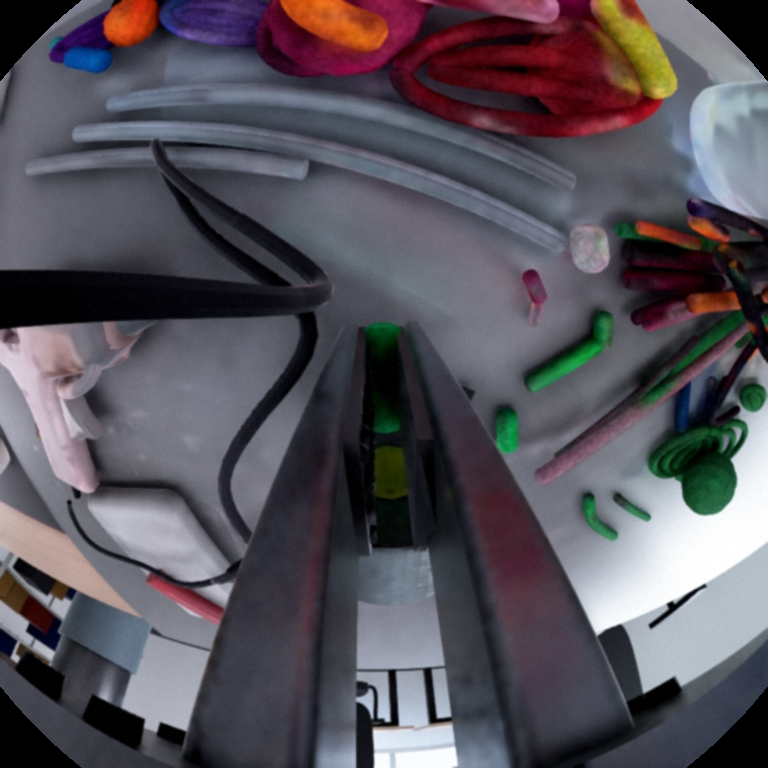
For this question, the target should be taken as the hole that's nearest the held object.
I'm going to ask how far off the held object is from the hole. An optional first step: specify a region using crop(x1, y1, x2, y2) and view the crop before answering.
crop(270, 310, 520, 560)
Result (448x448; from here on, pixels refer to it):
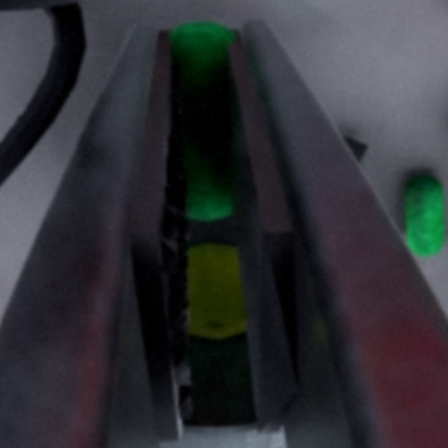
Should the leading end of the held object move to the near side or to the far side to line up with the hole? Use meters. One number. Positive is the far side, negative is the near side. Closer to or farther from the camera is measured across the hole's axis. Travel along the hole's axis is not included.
-0.0102
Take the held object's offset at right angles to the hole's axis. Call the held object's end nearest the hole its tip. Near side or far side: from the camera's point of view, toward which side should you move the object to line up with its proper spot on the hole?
Near side
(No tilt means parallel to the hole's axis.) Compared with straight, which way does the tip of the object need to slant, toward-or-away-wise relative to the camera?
Away from the camera
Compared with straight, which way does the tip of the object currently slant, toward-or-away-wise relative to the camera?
Toward the camera
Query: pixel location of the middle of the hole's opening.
[213, 287]
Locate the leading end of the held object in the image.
[207, 210]
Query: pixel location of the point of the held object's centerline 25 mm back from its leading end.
[201, 52]
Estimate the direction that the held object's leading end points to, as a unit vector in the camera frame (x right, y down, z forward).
[0.04, 0.91, 0.41]
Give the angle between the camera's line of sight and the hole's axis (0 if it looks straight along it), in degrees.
46.9°
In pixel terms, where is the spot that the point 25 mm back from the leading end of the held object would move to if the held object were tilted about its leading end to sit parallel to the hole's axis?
[205, 57]
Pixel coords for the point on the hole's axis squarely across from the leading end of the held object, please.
[212, 252]
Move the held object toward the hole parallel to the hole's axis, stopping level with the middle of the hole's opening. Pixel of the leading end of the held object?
[208, 243]
